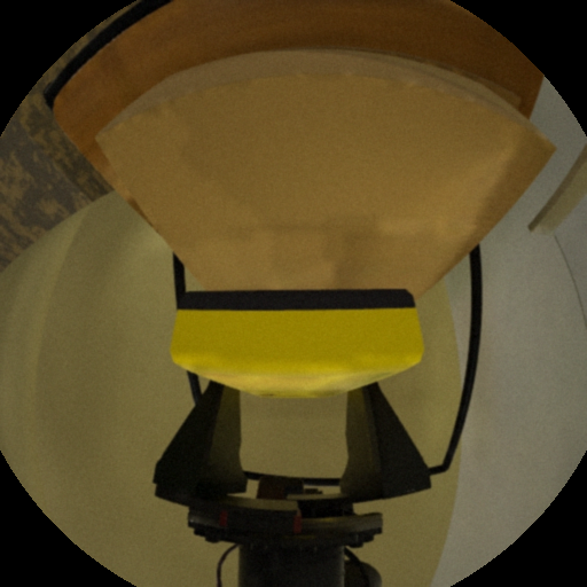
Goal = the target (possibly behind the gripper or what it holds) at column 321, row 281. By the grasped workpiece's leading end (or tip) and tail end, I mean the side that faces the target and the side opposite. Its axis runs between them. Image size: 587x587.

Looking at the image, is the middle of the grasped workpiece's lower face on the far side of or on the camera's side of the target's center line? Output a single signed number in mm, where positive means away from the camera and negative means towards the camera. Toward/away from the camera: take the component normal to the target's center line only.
-2
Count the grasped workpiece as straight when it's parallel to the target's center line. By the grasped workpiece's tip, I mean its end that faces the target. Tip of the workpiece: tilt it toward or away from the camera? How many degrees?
Toward, 5.6°
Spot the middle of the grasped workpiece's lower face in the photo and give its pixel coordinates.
[296, 349]
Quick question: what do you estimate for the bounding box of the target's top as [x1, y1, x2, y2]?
[109, 76, 541, 327]
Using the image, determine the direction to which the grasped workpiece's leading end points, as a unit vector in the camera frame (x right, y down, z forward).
[0.01, -0.88, 0.48]
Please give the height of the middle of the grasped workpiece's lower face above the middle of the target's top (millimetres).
42
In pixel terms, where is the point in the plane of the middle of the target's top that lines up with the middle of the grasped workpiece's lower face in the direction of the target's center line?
[297, 280]
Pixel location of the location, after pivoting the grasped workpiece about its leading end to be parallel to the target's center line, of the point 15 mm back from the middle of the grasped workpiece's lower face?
[296, 376]
